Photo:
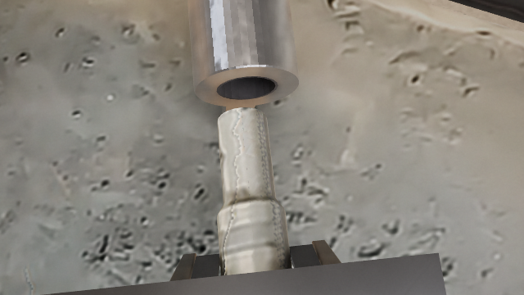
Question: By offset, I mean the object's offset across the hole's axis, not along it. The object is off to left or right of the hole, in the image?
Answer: Left
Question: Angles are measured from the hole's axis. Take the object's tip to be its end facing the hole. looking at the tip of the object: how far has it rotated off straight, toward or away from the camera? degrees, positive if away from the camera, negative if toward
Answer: +8°
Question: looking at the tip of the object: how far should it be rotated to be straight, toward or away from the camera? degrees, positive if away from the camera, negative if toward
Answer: -8°
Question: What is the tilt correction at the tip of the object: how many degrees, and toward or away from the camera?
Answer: 8° toward the camera
